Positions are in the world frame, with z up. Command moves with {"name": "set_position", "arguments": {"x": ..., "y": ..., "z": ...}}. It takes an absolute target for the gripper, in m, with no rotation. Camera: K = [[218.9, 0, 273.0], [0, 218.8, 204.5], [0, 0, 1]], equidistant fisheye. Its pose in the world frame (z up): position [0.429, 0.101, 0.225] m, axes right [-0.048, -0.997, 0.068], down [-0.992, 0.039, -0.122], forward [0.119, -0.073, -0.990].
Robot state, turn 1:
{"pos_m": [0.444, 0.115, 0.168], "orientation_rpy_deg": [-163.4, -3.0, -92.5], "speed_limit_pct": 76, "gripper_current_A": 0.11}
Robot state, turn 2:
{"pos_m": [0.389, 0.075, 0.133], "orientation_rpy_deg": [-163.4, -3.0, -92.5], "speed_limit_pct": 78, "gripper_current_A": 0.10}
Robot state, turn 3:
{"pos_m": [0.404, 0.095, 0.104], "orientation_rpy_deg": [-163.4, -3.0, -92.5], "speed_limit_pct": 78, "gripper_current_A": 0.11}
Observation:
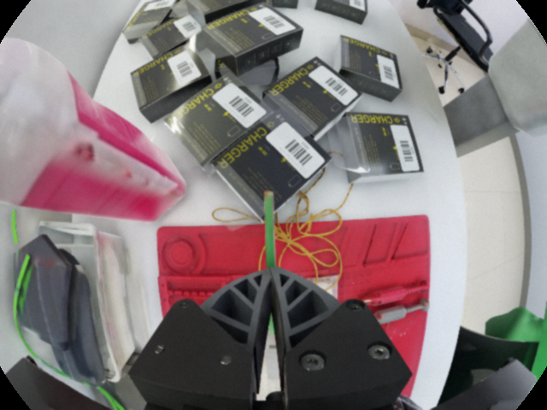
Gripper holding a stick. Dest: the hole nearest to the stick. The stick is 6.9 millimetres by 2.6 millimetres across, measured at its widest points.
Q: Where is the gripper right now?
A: [0.404, 0.095, 0.104]
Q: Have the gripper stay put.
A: {"name": "set_position", "arguments": {"x": 0.404, "y": 0.095, "z": 0.104}}
